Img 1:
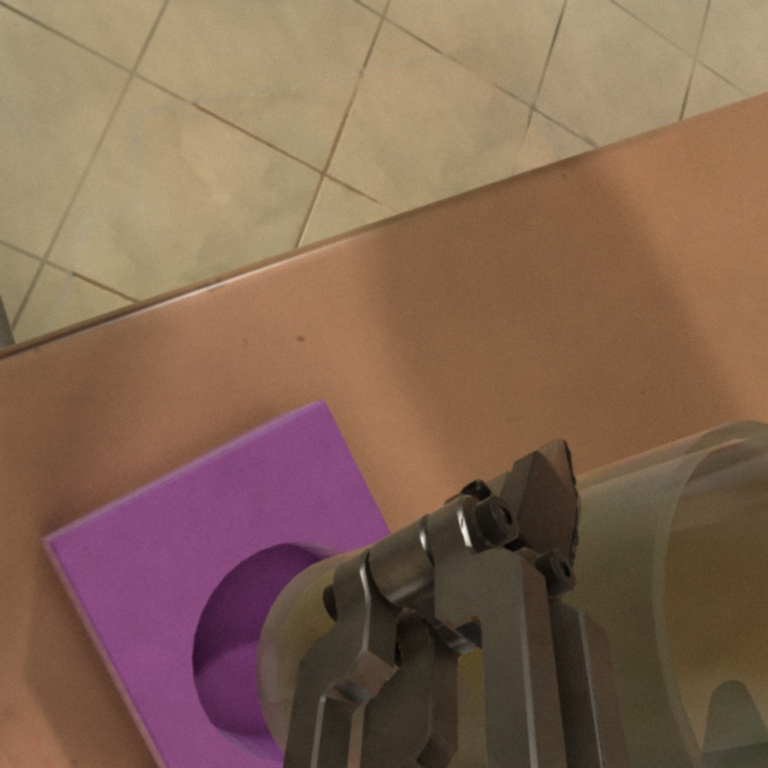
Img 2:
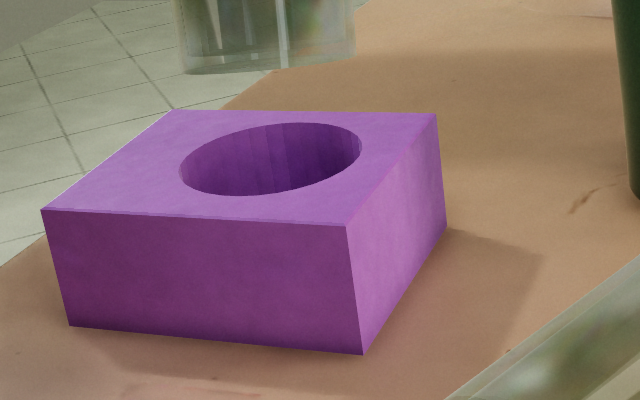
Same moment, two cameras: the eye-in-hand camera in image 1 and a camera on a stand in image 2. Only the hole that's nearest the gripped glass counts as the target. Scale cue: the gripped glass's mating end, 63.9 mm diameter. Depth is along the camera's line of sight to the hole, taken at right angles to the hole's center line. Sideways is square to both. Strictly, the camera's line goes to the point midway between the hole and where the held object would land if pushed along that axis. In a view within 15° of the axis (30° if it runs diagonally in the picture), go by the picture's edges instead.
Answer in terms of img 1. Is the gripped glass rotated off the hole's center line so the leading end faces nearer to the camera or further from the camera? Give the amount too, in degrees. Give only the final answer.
nearer, 6°
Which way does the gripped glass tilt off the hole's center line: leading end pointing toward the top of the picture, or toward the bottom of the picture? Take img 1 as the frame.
down
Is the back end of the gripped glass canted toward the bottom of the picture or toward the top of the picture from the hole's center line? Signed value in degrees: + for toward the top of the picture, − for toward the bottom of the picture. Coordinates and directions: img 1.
12
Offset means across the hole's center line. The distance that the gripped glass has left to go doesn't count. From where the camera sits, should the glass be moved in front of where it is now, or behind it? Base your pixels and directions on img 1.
in front
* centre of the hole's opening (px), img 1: (298, 649)
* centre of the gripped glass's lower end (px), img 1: (355, 666)
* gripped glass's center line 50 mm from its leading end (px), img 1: (467, 658)
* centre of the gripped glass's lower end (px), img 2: (269, 63)
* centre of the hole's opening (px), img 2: (270, 156)
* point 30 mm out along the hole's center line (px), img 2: (257, 78)
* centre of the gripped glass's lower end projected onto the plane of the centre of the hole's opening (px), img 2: (283, 152)
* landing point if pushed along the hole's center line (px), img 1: (314, 650)
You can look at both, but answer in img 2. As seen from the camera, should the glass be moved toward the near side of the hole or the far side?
near
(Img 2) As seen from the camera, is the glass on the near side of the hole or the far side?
far
